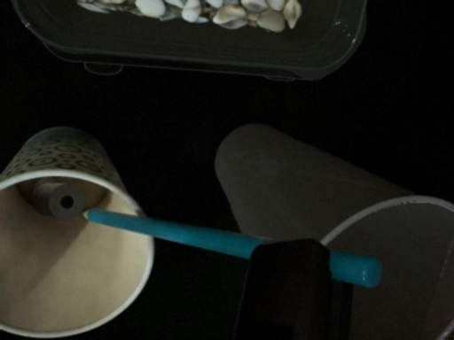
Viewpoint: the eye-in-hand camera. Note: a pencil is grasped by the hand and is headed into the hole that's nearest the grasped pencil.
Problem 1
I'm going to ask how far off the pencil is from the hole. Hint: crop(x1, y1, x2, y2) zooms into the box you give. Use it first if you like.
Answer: crop(30, 170, 130, 270)
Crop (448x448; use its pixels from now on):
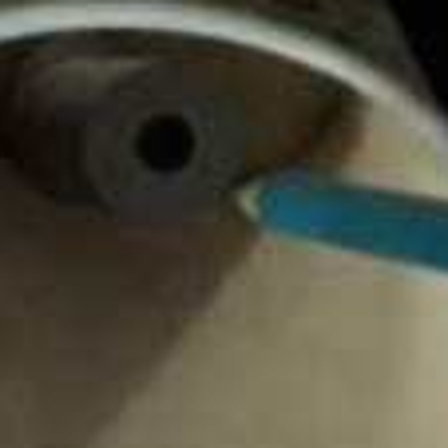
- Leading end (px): (237, 193)
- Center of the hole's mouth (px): (165, 143)
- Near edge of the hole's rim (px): (136, 139)
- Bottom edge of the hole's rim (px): (160, 172)
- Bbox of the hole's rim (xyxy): [136, 114, 194, 172]
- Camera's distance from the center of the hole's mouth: 28.2 cm
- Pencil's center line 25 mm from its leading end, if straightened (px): (326, 207)
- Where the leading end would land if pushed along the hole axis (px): (140, 177)
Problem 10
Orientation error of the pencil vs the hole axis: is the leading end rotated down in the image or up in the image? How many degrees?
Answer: 1 degree up
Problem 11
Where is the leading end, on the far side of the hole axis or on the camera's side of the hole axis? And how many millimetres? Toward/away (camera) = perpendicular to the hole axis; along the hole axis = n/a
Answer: 2.5 mm to the camera's side
